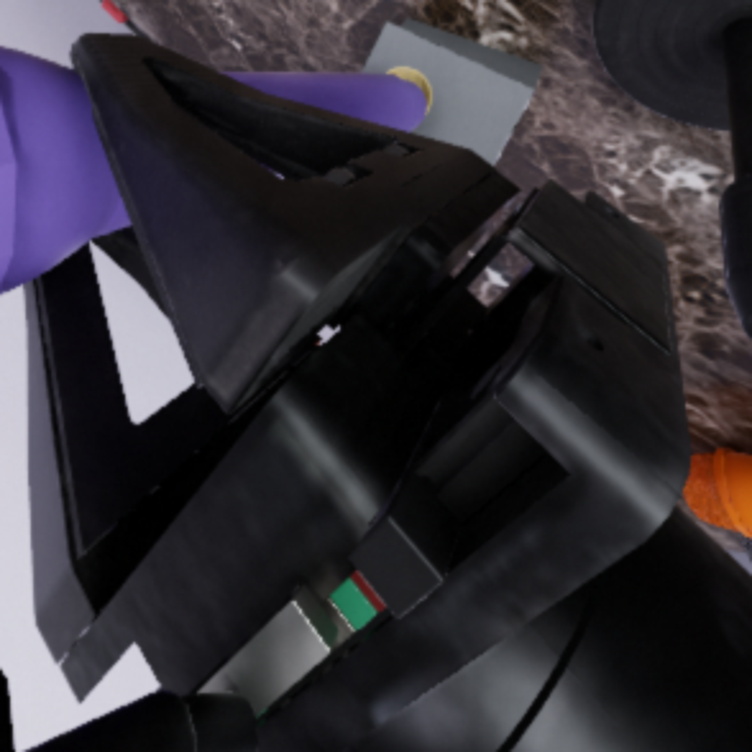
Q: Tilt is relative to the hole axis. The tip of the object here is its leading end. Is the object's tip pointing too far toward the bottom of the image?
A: No
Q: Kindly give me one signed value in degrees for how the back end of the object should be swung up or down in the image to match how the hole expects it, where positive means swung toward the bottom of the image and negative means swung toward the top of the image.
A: -6°
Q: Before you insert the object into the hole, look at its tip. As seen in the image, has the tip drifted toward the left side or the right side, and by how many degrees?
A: The right side, 11 degrees
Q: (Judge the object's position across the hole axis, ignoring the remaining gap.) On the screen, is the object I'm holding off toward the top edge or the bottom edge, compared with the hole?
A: bottom
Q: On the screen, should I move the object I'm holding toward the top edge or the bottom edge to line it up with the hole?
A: top
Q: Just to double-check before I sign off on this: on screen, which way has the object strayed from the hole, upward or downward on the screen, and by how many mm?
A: Downward, 4.6 mm
